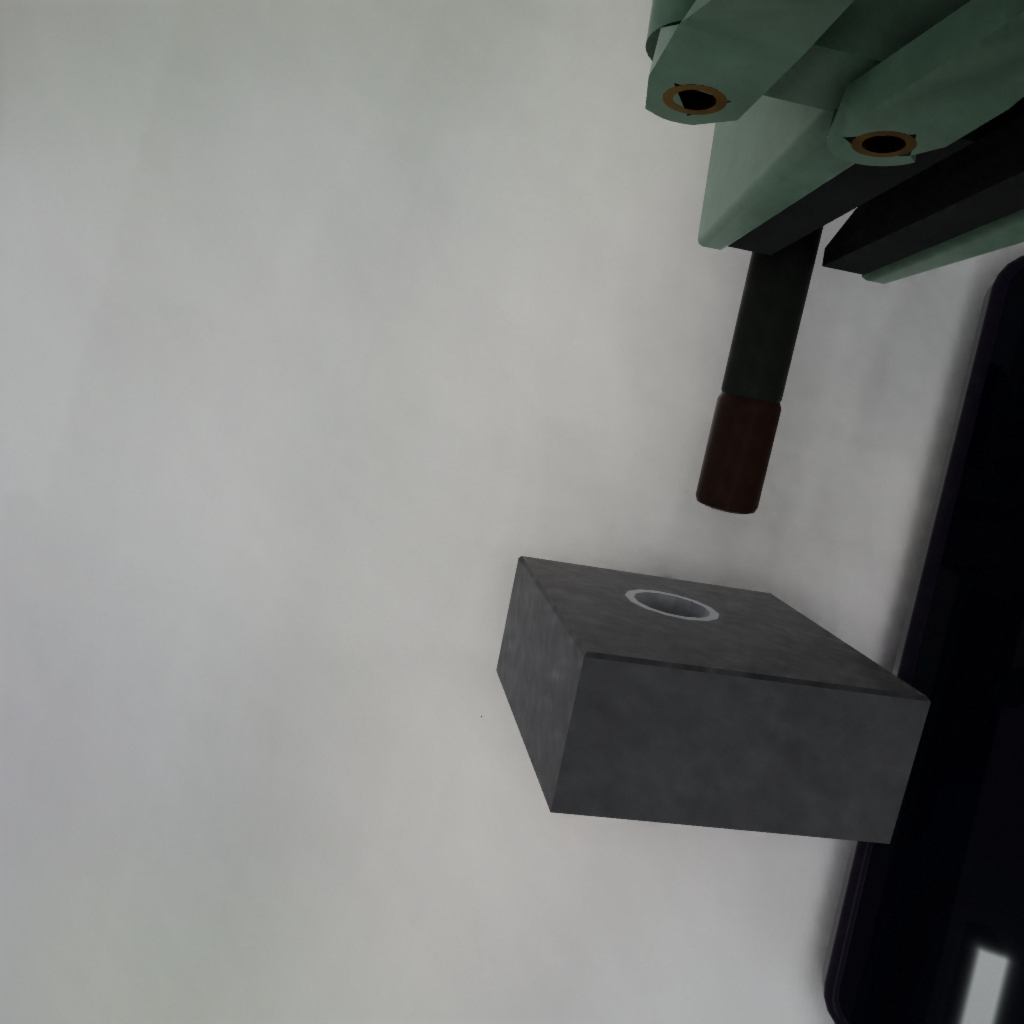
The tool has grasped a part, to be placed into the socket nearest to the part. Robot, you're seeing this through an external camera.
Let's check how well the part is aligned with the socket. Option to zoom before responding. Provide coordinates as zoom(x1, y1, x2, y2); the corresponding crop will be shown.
zoom(510, 310, 890, 690)
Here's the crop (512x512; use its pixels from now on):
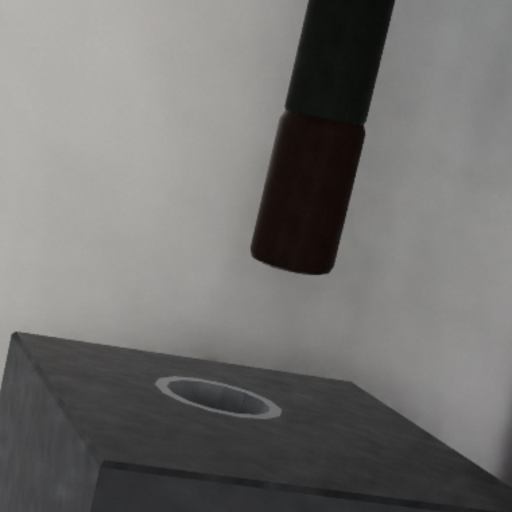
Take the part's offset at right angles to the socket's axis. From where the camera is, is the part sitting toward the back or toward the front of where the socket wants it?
back
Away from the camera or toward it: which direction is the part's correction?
Toward the camera.
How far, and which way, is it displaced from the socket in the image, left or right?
5.1 mm right
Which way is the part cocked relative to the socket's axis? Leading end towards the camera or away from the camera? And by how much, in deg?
1° away
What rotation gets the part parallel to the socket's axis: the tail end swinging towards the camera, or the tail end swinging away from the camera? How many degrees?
1° away
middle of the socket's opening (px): [218, 396]
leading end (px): [289, 267]
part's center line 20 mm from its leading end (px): [324, 117]
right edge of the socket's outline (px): [270, 409]
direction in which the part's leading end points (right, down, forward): [-0.18, 0.96, 0.19]
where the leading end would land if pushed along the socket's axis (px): [259, 391]
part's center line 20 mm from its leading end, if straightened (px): [325, 117]
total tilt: 1°
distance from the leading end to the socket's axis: 9.9 mm
